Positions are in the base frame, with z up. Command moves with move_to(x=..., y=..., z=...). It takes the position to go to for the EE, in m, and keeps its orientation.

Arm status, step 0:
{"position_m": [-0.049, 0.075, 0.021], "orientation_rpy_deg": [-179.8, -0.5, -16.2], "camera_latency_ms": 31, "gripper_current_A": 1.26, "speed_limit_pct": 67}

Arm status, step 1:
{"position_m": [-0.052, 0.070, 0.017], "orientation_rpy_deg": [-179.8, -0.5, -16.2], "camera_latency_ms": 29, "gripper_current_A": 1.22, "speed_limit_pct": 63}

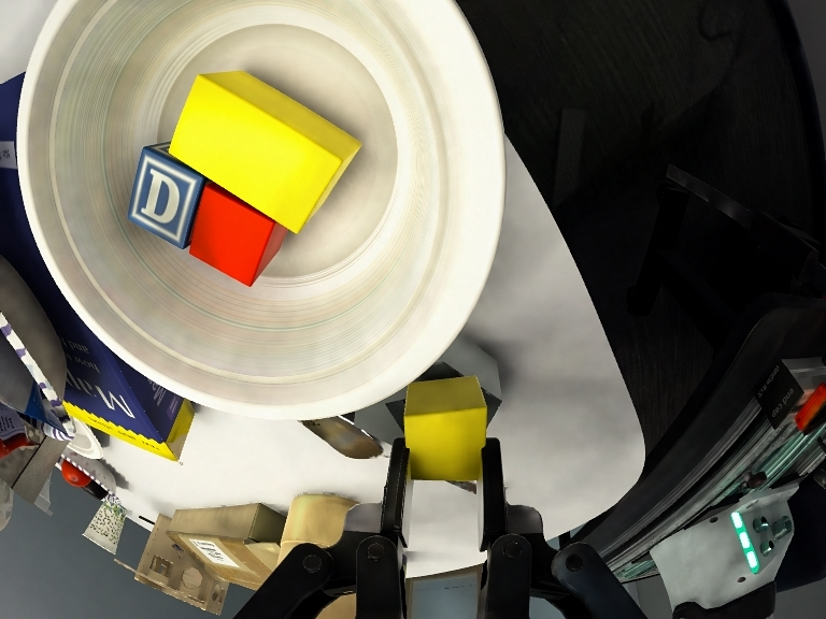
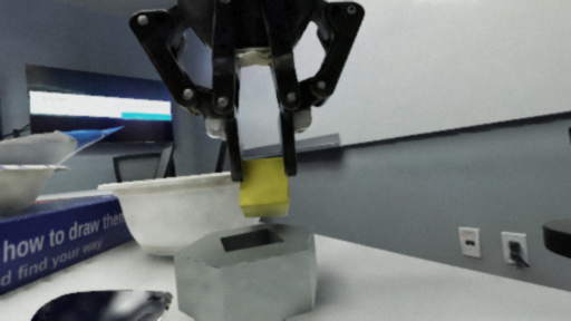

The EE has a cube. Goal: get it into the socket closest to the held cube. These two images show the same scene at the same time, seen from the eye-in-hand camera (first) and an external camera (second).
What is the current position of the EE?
[-0.052, 0.070, 0.017]
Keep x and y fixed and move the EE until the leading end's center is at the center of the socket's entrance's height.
move_to(x=-0.052, y=0.070, z=0.007)
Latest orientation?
[-179.8, -0.5, -16.2]
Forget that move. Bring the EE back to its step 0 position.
move_to(x=-0.049, y=0.075, z=0.021)
